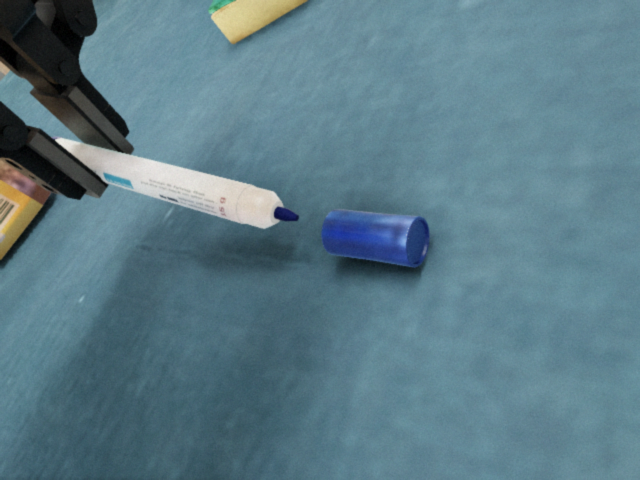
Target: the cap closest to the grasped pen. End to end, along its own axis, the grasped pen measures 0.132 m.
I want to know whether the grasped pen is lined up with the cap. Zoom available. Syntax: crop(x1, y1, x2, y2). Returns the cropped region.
crop(190, 130, 370, 310)
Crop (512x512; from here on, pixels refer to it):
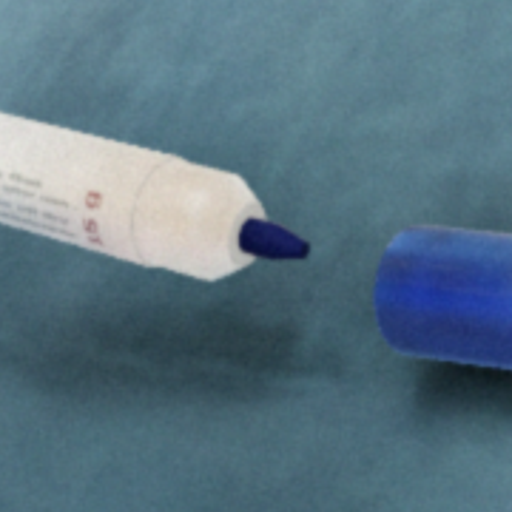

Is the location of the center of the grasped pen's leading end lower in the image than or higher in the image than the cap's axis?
higher

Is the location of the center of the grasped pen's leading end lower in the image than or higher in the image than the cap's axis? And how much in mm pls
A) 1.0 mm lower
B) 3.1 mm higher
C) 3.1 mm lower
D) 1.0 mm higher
B

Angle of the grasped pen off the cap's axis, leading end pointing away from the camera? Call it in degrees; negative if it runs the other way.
14

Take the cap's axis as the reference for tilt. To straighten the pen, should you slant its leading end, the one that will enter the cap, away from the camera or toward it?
toward

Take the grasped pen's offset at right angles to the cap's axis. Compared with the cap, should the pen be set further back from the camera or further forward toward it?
Further back

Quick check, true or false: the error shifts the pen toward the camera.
True
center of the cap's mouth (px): [413, 289]
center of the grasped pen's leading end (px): [305, 250]
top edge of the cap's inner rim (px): [420, 230]
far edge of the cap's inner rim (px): [448, 293]
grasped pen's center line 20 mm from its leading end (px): [167, 213]
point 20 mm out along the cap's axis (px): [287, 274]
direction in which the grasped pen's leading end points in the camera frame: [0.87, 0.25, -0.42]
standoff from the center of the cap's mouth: 11.3 mm
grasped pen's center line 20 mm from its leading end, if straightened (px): [189, 238]
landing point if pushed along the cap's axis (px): [380, 258]
